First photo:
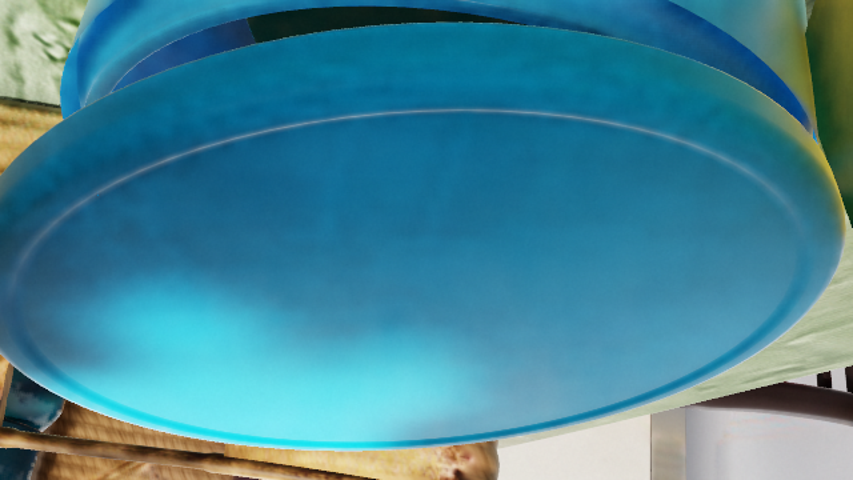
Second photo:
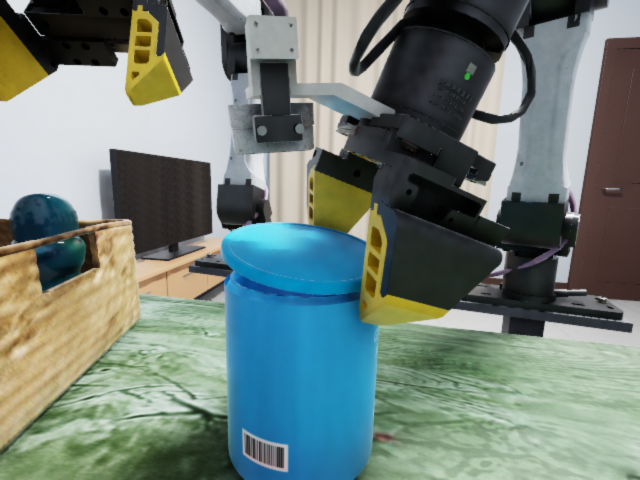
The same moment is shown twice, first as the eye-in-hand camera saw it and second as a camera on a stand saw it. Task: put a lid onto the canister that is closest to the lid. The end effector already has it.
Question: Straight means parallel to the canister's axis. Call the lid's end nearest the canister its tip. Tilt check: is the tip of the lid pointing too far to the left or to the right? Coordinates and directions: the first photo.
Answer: left
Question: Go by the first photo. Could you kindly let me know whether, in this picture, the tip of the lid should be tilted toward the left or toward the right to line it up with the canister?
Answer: The tip should be tilted toward the right.
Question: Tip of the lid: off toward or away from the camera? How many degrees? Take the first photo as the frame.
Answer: Away, 5°
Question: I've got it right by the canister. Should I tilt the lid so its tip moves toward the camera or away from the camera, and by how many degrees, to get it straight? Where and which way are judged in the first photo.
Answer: Tip toward the camera, 5°
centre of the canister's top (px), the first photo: (428, 224)
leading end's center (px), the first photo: (414, 303)
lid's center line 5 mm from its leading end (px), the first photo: (416, 339)
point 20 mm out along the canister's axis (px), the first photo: (410, 368)
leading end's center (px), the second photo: (305, 254)
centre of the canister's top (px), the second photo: (304, 272)
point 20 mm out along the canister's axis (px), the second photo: (304, 241)
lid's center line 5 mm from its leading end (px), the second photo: (306, 247)
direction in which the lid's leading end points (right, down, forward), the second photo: [-0.14, 0.94, 0.32]
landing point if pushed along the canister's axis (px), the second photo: (304, 272)
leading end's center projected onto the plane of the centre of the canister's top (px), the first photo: (424, 222)
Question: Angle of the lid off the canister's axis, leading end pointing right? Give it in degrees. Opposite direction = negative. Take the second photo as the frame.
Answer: -7
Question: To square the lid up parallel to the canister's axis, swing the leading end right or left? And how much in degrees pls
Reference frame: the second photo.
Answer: 7 degrees right
